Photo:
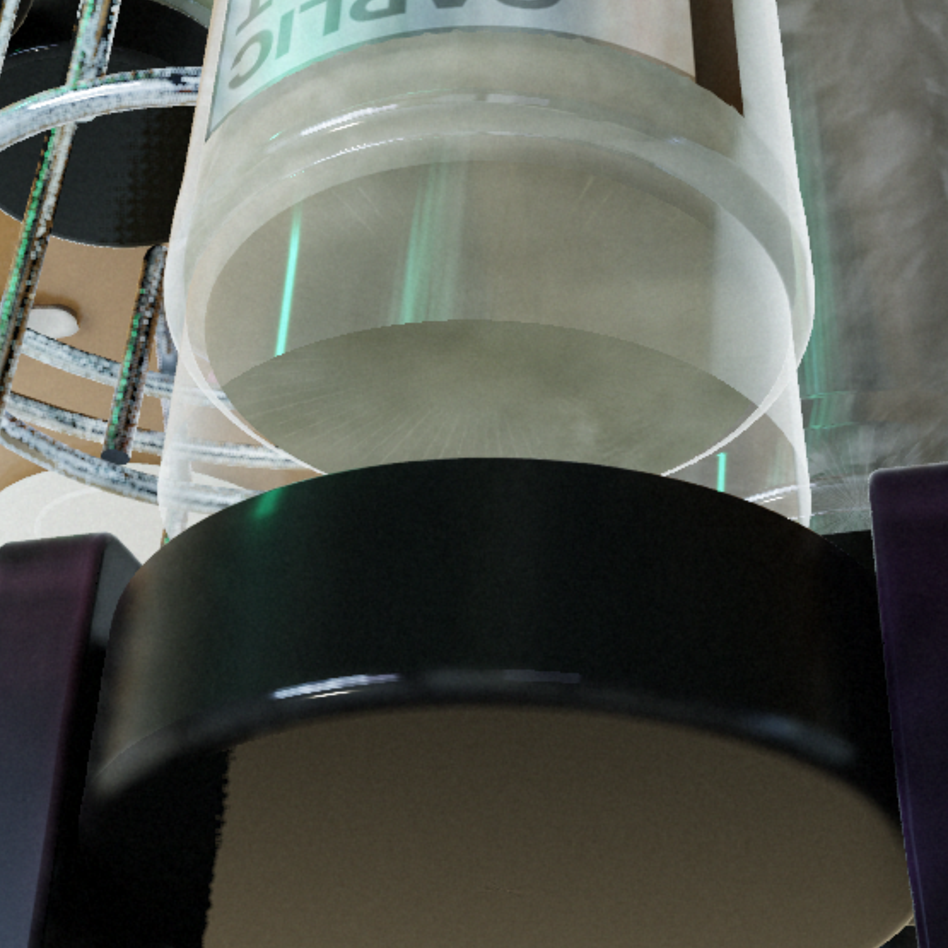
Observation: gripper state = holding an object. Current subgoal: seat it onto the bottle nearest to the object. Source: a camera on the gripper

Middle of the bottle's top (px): (485, 355)
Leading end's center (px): (507, 673)
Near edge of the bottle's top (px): (488, 163)
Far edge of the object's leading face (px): (500, 832)
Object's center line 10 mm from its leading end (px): (503, 845)
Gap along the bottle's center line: 24.0 mm
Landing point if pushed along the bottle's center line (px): (514, 337)
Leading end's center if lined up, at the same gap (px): (474, 688)
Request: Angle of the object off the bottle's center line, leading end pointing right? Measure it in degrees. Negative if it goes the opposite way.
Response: 0
